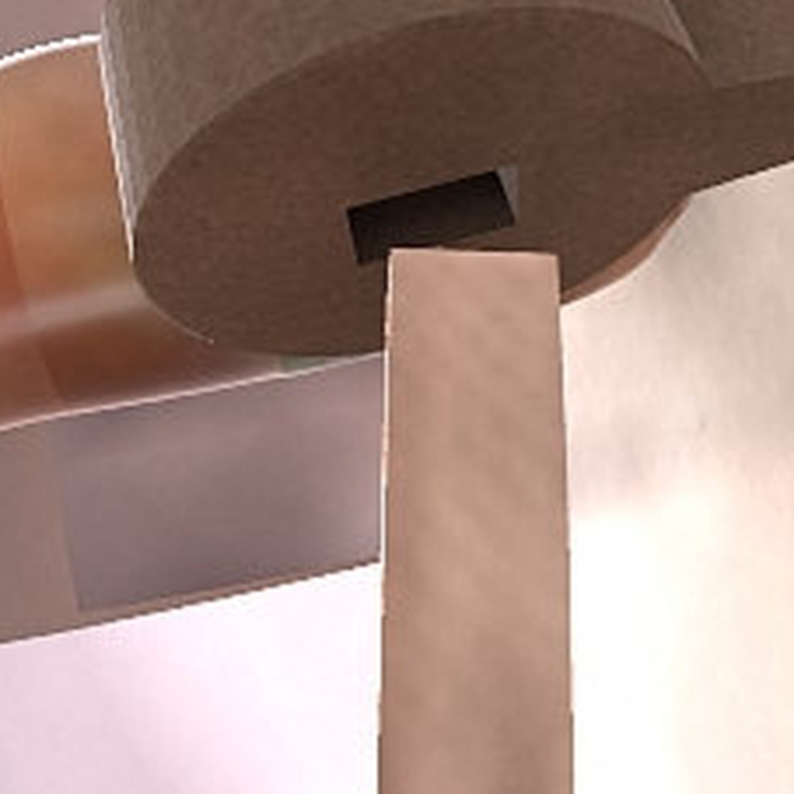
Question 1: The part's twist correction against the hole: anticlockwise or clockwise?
The twist correction is anticlockwise.

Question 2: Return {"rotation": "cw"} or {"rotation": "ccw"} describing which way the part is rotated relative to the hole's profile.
{"rotation": "cw"}

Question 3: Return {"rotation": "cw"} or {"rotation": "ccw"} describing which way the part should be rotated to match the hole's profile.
{"rotation": "ccw"}

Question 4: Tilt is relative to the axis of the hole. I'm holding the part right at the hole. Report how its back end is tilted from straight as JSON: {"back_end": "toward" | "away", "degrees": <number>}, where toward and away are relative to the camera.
{"back_end": "toward", "degrees": 4}

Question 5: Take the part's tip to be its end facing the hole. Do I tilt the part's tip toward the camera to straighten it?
Yes.

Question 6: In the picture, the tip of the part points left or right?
right

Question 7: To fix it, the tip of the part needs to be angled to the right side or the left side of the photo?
It needs to be angled to the left side.

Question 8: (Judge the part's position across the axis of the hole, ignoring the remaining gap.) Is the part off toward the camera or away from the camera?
toward the camera

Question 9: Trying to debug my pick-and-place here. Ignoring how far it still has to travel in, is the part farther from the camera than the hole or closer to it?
Closer
